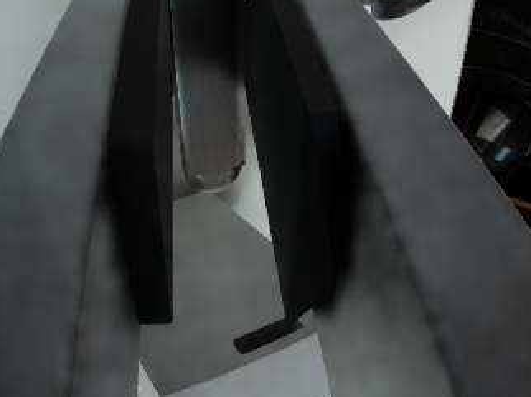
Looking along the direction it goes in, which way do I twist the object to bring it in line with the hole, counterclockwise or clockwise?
Twist it 8° counterclockwise.
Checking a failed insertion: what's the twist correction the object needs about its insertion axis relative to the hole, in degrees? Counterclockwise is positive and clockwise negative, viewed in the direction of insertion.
8°
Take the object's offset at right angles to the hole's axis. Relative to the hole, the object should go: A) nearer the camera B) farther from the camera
A
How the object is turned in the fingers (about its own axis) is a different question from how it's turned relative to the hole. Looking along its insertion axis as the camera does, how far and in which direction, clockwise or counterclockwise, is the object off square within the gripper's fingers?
It's 14° counterclockwise off square in the fingers.
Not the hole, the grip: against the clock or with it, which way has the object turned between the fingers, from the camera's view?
against
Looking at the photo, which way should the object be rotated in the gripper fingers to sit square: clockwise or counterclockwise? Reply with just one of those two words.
clockwise
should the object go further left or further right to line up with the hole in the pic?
further right
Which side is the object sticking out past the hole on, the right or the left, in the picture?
left
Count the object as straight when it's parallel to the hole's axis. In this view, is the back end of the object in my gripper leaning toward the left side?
No
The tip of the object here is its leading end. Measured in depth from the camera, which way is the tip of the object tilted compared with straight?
Away from the camera
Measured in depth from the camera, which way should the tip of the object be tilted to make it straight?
Toward the camera
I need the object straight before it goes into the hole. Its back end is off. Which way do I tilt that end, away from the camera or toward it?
Away from the camera.
